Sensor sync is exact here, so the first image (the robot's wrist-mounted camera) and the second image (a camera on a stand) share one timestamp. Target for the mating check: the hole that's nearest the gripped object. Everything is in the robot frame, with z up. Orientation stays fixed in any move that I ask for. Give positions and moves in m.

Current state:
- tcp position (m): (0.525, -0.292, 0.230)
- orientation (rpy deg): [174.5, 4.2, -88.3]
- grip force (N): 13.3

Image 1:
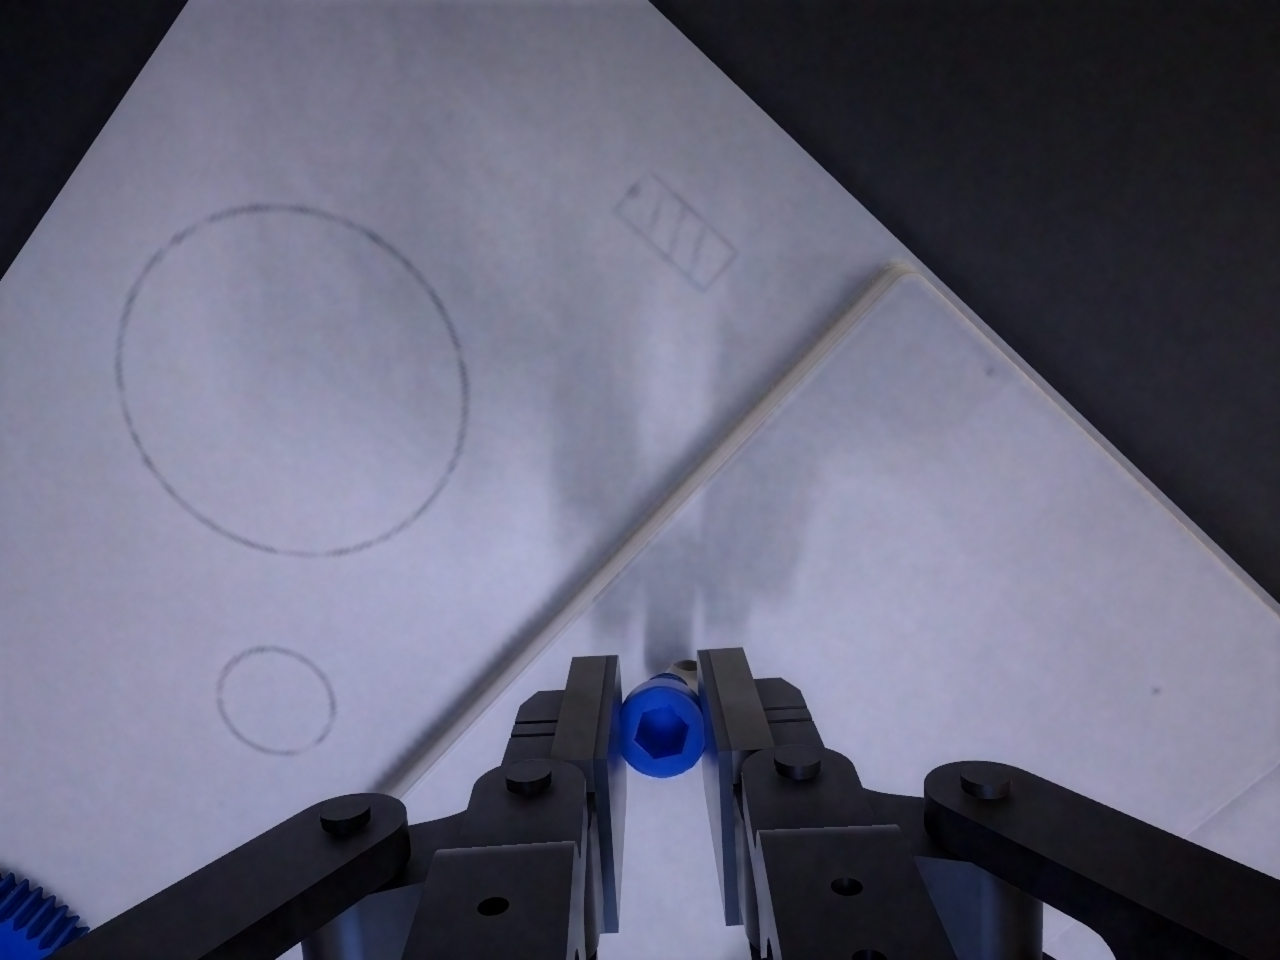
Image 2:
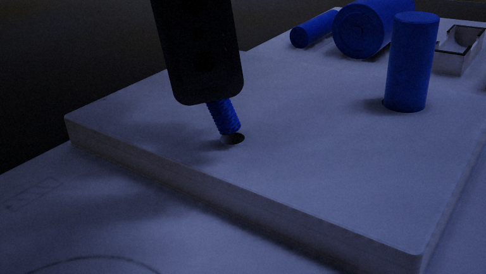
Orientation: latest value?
[174.5, 4.2, -88.3]
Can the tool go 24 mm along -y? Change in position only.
(0.000, -0.024, 0.000)
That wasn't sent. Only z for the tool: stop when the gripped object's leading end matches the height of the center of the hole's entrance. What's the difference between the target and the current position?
(0.000, 0.000, -0.006)
